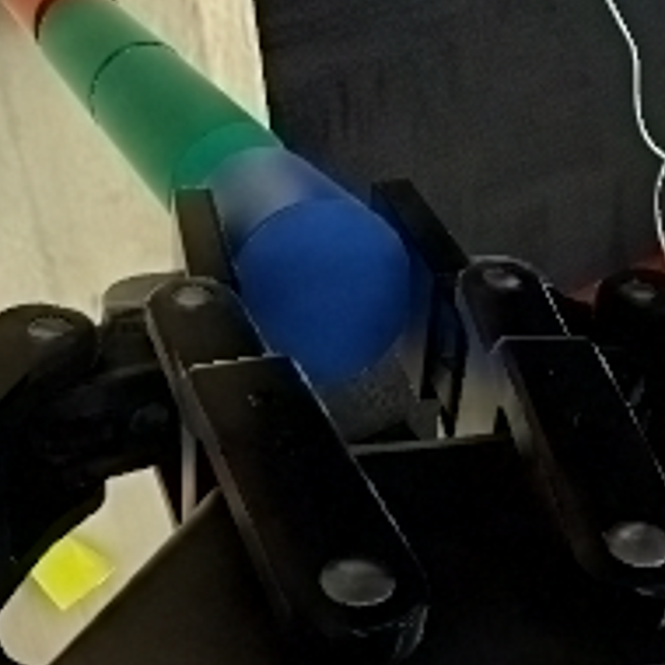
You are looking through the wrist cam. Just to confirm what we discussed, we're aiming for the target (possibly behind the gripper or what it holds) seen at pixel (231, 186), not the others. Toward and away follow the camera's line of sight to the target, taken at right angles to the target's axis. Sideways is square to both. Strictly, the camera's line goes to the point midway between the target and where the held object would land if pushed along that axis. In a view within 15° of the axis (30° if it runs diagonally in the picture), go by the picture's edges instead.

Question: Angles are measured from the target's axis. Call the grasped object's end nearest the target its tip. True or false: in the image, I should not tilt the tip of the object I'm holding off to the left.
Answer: False
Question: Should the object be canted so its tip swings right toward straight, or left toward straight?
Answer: Left
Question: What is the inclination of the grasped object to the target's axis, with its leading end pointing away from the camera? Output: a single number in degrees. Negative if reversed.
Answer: +23
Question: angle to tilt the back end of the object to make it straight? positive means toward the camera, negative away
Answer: -23°
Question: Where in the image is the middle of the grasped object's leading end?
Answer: (262, 217)
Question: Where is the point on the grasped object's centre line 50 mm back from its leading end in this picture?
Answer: (309, 279)
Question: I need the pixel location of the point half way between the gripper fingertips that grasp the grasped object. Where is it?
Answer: (289, 235)
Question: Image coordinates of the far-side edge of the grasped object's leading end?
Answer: (308, 266)
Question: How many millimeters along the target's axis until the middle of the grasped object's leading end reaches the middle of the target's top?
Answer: 15 mm
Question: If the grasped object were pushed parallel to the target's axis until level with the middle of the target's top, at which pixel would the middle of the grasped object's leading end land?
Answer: (233, 187)
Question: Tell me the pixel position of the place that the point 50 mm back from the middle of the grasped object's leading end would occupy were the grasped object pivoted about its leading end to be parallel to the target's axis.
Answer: (384, 345)
